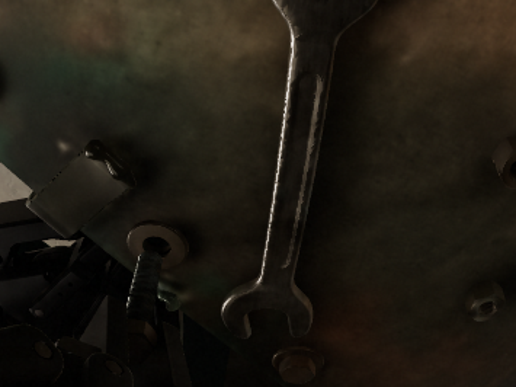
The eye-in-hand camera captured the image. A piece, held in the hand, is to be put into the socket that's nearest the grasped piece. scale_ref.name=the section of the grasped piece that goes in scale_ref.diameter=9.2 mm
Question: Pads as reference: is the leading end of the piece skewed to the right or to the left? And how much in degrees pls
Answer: Right, 2 degrees
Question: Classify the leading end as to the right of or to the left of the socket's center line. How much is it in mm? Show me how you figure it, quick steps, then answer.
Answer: Leading end at [150, 258], socket at [156, 247]
Gap along the axis ≈ 4.7 mm
Pushed straight in, it lands at [153, 250]
Its miss has a component of 1.9 px to the left
Scale that way ≈ 2.63 px/mm
Offset = 1.9 / 2.63 = 0.7 mm
Answer: Left, 0.7 mm
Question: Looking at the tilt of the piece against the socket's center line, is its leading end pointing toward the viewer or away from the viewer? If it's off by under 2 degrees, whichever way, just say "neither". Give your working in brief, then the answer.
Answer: If it were straight, the piece would be seen about 47° from end-on
It's seen about 38° from end-on
Its tail end leans 47 - 38 = 9° toward the viewer, so its leading end points away from the viewer
Answer: Away
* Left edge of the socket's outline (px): [142, 242]
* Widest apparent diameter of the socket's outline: 30 px
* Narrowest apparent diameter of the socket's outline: 21 px
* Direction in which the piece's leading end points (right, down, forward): [0.12, -0.48, 0.87]
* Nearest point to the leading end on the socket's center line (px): [153, 255]
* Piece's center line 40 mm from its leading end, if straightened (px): [121, 343]
